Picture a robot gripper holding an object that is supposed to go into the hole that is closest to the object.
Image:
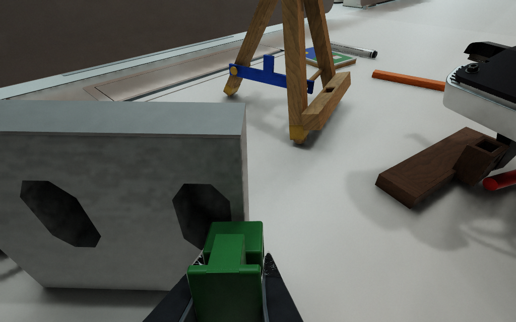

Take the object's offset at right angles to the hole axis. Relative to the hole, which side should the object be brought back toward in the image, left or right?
Left
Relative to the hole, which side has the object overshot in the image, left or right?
Right
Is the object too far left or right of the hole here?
right
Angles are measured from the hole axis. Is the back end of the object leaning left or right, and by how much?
Left, 3°
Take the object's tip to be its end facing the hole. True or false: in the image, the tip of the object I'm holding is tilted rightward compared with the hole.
True
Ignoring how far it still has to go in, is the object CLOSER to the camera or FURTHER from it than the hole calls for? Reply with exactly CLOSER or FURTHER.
FURTHER
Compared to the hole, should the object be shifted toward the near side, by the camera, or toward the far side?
Toward the near side, 6.3 mm.
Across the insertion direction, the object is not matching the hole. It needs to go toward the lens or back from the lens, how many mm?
Toward the lens, 6.3 mm.
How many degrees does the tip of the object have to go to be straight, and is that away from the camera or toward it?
13°, toward the camera
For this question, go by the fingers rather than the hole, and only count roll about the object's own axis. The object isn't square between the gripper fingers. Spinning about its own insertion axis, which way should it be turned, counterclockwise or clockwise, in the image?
clockwise
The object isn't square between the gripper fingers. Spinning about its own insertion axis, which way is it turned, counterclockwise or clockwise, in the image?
counterclockwise
